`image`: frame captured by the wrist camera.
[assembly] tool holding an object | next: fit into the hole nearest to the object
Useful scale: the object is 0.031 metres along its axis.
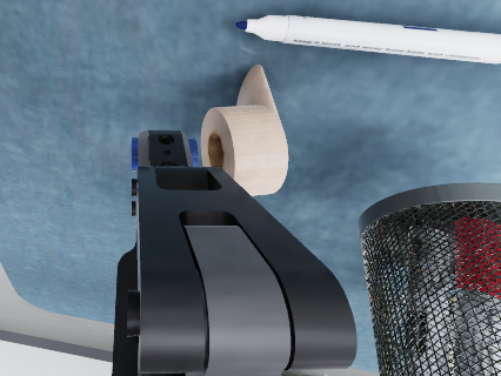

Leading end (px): (194, 153)
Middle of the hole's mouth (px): (215, 152)
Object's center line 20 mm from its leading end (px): (154, 154)
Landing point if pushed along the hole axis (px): (218, 152)
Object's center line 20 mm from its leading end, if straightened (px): (154, 156)

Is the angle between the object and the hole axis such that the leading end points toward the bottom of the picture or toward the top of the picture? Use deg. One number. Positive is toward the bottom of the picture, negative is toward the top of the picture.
4

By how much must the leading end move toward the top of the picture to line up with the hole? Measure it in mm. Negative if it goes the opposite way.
-0.1

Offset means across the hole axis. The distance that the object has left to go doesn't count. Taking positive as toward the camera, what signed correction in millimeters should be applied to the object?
-3.8 mm

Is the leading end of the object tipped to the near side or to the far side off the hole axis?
Near side

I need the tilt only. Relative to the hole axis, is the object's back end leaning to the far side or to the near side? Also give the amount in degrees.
5° to the far side
